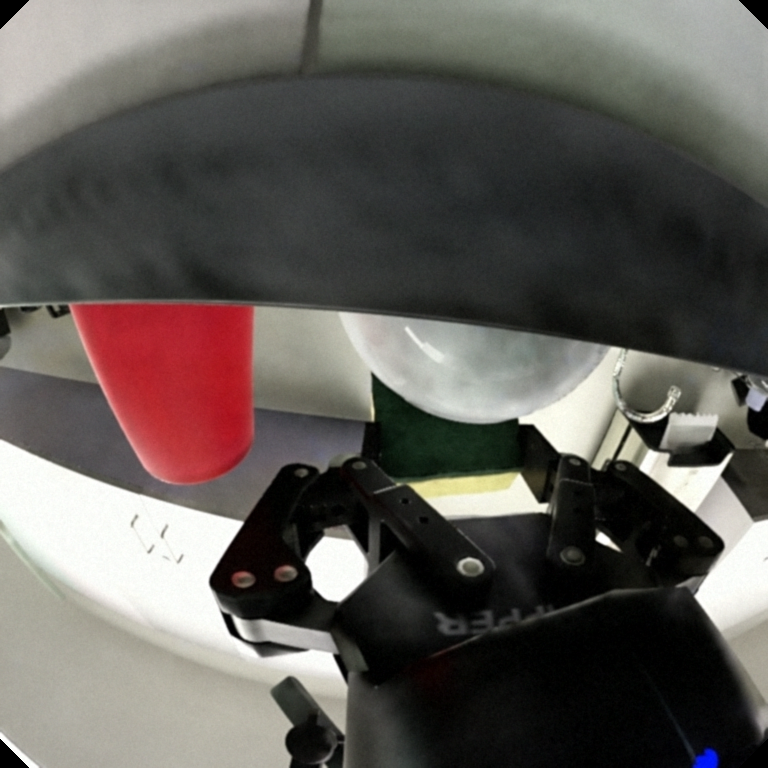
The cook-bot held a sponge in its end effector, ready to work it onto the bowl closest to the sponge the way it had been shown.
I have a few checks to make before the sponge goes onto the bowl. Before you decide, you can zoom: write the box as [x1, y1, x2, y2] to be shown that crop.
[310, 290, 600, 580]
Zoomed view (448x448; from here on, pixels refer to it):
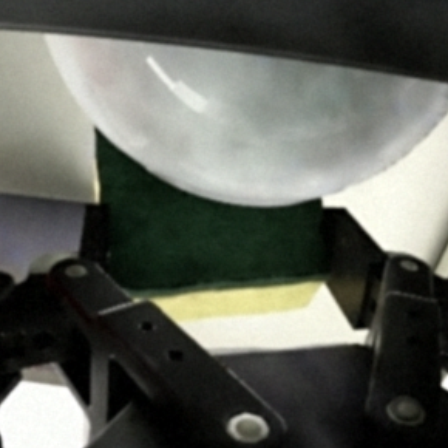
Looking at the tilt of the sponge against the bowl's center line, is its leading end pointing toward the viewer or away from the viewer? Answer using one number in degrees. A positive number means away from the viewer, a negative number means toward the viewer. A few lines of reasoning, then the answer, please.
Leading end at (209, 176)
20 mm back along its center line: (199, 214)
If it were straight, that would be at (200, 225)
The difference has a component of 9.4 px away from the viewer
At about 1.7 px/mm, that's 9.4 / 1.7 = 5.5 mm
Its tail end leans asin(5.5 / 20) = 16° that way, so its leading end points toward the viewer
So: -16
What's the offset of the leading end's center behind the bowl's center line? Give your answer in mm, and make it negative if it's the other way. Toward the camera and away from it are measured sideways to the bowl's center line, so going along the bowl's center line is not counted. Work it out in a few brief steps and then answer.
Leading end at (209, 176), bowl at (233, 141)
Gap along the axis ≈ 18.7 mm
Pushed straight on, it lands at (219, 124)
Its miss has a component of 14.8 px away from the viewer
Scale that way ≈ 1.5 px/mm
Offset = 14.8 / 1.5 = 9.9 mm
So: 9.9
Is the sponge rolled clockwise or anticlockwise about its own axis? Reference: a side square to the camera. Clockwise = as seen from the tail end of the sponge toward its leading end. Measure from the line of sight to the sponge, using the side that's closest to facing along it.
clockwise
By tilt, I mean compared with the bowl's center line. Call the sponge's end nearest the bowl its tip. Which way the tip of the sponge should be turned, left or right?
It should be turned to the left.
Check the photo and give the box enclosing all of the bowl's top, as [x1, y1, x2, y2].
[124, 95, 338, 205]
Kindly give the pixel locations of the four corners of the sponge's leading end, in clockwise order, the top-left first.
(92, 97), (280, 96), (348, 271), (104, 289)
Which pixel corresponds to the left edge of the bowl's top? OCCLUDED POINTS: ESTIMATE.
(125, 121)
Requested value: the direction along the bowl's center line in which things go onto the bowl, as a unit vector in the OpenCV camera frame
[0.07, -0.87, -0.49]
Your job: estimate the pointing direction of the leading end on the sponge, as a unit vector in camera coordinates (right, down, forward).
[0.04, -0.70, -0.71]
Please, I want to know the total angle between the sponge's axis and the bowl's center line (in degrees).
16°
